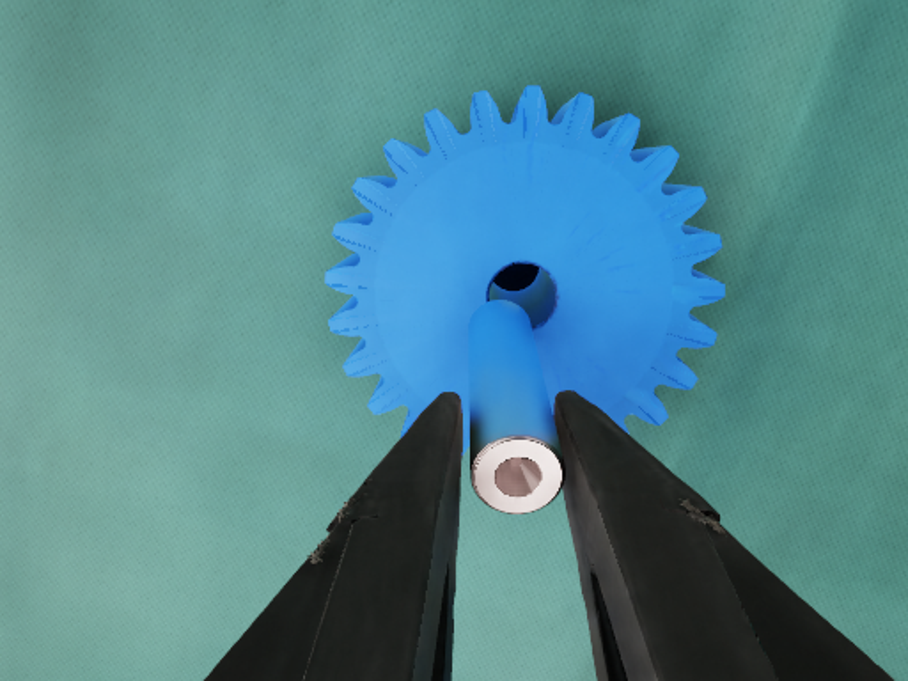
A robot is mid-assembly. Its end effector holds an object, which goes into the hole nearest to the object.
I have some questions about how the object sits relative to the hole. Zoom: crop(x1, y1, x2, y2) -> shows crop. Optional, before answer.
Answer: crop(390, 210, 630, 450)
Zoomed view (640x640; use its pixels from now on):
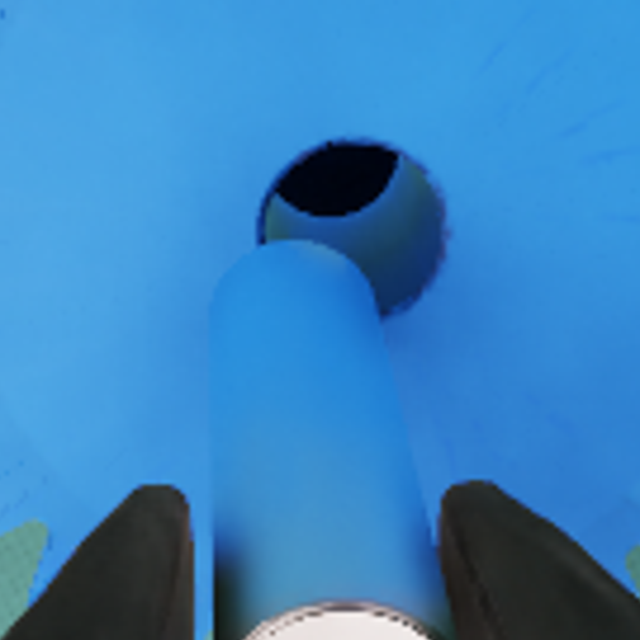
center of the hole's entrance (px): (354, 232)
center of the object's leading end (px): (291, 315)
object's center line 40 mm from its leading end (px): (328, 601)
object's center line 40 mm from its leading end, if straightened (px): (308, 493)
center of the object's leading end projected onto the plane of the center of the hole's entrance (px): (289, 288)
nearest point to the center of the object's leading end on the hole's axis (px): (361, 256)
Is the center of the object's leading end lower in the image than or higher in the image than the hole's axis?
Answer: lower
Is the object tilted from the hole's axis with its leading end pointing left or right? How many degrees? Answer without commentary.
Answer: left, 1.7°
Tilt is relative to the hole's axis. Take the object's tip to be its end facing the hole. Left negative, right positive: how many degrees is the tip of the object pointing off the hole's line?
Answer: -1.7°
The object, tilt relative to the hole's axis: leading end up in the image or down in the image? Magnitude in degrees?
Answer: up, 8.8°
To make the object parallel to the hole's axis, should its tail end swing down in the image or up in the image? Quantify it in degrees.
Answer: up, 8.8°
